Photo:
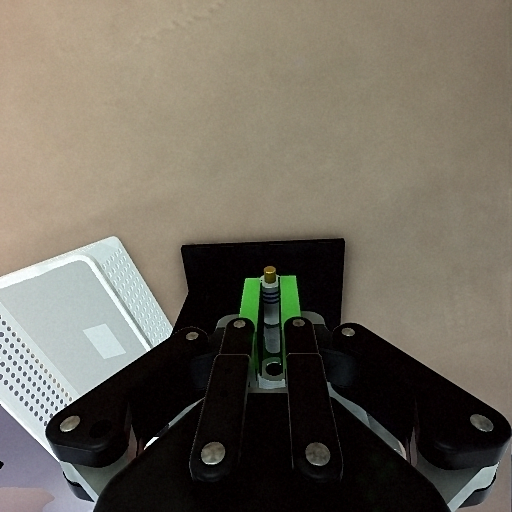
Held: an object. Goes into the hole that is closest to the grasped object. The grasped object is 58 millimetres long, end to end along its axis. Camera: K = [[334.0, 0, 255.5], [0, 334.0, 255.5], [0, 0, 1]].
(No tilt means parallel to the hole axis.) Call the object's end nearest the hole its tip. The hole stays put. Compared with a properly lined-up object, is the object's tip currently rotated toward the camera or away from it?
The tip is rotated 8° away from the camera.
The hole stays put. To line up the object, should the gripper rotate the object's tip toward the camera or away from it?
Rotate the tip 8° toward the camera.
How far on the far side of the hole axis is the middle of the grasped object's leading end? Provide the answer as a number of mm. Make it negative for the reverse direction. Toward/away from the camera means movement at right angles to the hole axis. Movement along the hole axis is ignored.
+4.7
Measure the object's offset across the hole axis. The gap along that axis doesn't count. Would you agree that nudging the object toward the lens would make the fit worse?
No
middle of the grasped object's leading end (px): (274, 347)
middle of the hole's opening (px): (274, 368)
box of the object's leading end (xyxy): [265, 340, 282, 353]
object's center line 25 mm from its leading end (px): (272, 316)
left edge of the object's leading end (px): (265, 347)
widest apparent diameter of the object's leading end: 17 px
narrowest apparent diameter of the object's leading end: 13 px
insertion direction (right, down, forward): [0.07, 0.90, 0.43]
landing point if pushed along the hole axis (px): (275, 363)
